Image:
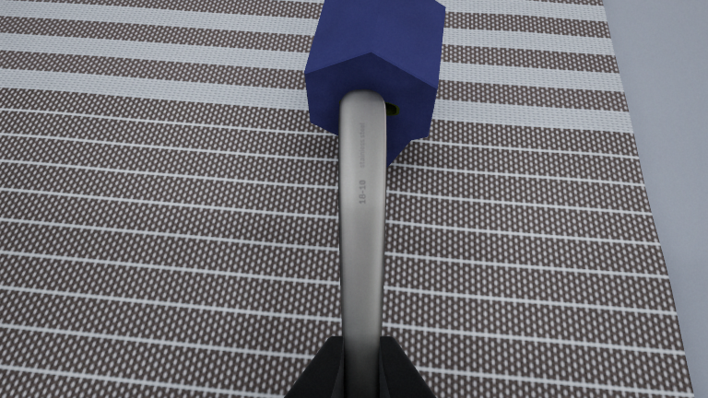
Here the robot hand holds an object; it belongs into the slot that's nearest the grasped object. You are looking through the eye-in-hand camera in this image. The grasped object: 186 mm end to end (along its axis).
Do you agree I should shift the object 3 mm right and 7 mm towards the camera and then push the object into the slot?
Not yet. That move goes the wrong way. Tilt the object's back end 9° left and 5° towards the camera, pivoting on its leading end. Move the object 3 mm right and 7 mm away from the camera. Then push it straight in.
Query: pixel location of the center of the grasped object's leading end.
x=362, y=90
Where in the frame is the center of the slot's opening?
x=369, y=107
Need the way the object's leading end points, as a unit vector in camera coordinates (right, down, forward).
[0.01, -0.90, 0.43]
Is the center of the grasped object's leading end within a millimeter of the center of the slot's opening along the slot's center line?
Yes
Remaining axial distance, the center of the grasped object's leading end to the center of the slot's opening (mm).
0 mm
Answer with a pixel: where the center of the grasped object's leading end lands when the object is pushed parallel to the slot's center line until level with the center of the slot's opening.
x=362, y=89
